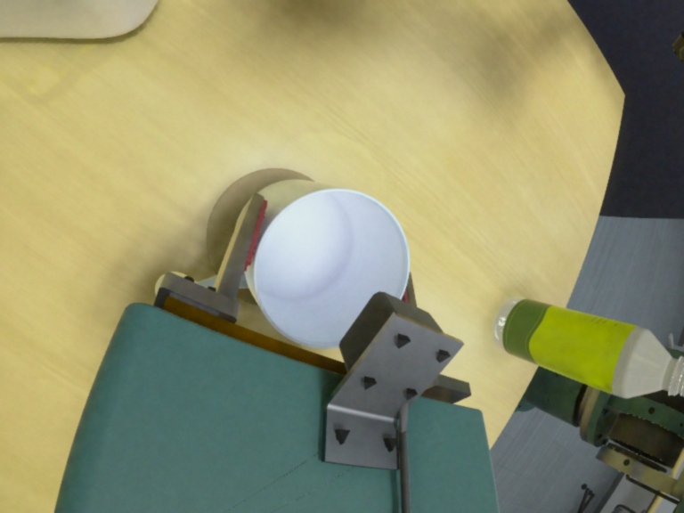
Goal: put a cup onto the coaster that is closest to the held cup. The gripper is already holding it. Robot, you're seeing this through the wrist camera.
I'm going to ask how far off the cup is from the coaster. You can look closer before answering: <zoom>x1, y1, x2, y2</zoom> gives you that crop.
<zoom>170, 120, 470, 420</zoom>
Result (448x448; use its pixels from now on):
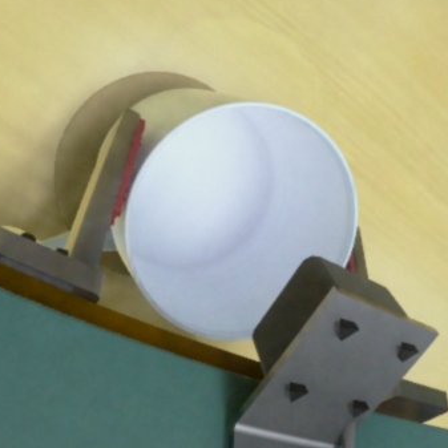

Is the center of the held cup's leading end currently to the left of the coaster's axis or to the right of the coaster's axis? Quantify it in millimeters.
Right, 11.2 mm

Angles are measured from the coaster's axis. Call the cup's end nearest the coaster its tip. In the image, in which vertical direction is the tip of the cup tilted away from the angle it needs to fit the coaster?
Up

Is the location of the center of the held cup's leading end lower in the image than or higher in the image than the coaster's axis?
Lower

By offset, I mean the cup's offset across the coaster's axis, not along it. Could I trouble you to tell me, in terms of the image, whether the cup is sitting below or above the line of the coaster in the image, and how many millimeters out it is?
Below, 1.7 mm

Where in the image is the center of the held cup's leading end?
(186, 180)

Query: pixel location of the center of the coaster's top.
(159, 176)

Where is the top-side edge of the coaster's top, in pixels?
(159, 70)

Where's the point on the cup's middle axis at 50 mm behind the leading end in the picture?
(213, 201)

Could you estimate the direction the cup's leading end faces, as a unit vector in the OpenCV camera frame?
[-0.34, -0.20, 0.92]

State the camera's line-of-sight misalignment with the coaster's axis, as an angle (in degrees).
12 degrees

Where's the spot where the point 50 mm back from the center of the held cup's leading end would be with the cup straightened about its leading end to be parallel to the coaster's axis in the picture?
(219, 187)

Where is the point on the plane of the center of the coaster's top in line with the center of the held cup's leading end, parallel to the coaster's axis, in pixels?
(182, 179)
